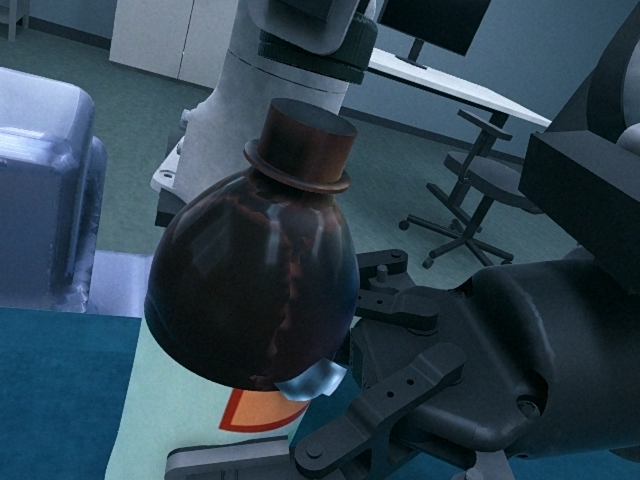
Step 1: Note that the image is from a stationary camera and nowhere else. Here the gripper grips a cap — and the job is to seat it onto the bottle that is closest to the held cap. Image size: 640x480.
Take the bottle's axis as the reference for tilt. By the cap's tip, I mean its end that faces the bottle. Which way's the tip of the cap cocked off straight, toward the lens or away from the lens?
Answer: Toward
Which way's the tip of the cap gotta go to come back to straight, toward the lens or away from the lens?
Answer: Away
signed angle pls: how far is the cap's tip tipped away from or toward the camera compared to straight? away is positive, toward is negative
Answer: -9.6°
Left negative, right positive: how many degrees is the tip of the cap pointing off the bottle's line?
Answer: 4.6°
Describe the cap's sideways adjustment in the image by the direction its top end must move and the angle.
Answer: Right, 4.6°
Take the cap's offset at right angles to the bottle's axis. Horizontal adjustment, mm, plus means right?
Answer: 5.3 mm
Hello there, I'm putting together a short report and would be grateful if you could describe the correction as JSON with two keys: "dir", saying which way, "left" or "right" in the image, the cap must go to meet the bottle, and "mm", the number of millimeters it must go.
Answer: {"dir": "right", "mm": 5.3}
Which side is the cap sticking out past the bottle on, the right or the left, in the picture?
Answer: left
